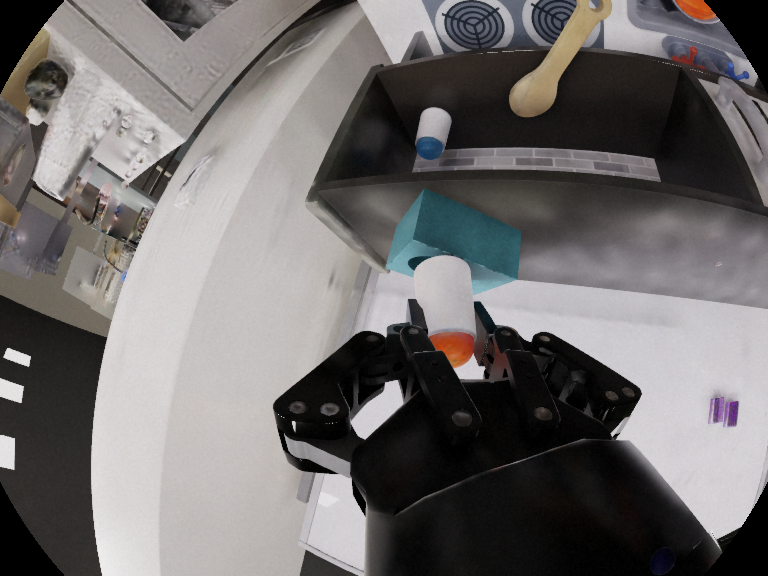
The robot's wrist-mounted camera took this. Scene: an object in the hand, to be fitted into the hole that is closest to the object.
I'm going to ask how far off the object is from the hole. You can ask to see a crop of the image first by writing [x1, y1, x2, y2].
[350, 170, 530, 350]
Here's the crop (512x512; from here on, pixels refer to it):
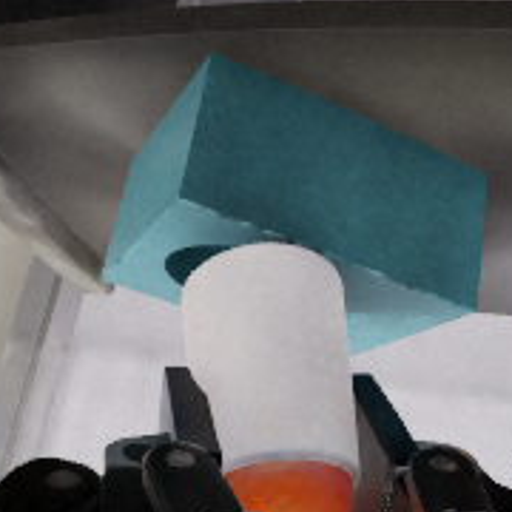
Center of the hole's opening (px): (244, 281)
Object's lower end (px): (261, 291)
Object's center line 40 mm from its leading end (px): (277, 462)
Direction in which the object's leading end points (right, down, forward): [0.03, -0.84, 0.55]
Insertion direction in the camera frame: [0.24, -0.93, 0.26]
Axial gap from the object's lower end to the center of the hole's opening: 5.9 mm
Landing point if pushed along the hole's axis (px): (266, 265)
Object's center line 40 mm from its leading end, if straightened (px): (223, 474)
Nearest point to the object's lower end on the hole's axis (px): (239, 305)
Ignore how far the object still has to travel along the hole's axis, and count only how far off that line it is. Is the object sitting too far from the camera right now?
No
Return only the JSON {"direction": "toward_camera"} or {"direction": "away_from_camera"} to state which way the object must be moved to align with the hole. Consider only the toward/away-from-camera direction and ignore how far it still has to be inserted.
{"direction": "away_from_camera"}
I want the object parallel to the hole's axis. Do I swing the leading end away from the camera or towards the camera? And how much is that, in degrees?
Towards, 17°
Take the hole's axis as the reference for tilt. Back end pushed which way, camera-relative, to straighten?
Away from the camera.
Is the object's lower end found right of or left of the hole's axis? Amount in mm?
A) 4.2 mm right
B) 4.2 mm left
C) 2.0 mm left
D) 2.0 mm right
A
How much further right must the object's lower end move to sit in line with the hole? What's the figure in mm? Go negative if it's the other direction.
-4.2
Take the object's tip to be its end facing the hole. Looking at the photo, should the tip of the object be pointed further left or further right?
It should be pointed further right.
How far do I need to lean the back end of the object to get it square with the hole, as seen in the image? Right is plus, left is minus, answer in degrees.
-14°
